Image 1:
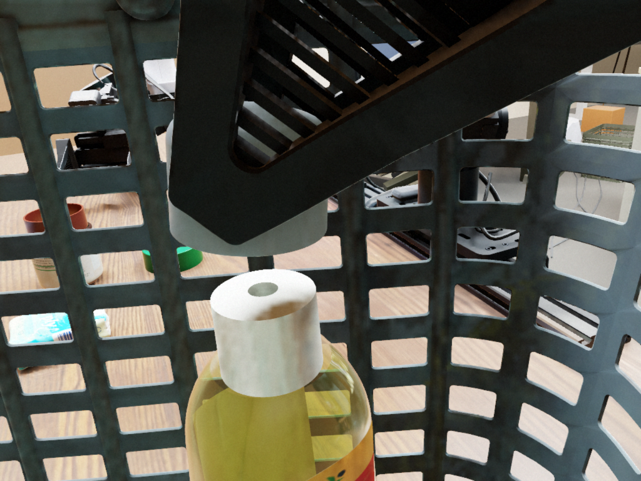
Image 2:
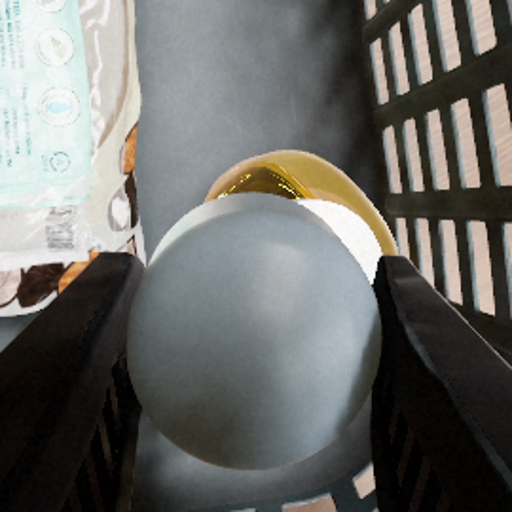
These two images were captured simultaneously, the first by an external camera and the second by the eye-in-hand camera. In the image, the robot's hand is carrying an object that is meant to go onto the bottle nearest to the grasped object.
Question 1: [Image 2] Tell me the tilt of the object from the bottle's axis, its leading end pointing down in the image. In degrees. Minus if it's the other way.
-6

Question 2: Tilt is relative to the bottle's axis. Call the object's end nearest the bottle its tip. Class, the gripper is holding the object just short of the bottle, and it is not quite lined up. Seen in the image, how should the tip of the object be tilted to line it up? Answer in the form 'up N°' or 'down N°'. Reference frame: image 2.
down 6°

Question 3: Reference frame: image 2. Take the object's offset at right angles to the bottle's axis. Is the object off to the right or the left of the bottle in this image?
The left

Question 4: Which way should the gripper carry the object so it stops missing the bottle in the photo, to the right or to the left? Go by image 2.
It should carry it to the right.

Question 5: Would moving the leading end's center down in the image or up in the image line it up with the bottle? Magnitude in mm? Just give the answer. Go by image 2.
1.9 mm up

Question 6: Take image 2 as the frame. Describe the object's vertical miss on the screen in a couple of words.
Too far down

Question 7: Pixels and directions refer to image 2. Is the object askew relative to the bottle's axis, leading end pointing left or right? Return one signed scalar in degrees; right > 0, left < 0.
-1
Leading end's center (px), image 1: (250, 225)
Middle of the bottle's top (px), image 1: (262, 289)
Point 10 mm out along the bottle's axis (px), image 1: (258, 254)
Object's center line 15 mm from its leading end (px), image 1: (249, 158)
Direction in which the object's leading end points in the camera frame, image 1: [-0.05, 0.92, 0.38]
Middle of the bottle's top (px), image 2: (314, 272)
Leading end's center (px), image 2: (251, 299)
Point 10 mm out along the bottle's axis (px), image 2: (320, 278)
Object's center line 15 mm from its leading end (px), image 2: (254, 328)
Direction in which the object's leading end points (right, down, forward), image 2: [-0.08, 0.02, 1.00]
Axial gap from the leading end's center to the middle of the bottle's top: 22.9 mm
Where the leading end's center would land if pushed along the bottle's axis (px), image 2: (250, 282)
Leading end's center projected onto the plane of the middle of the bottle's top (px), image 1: (261, 314)
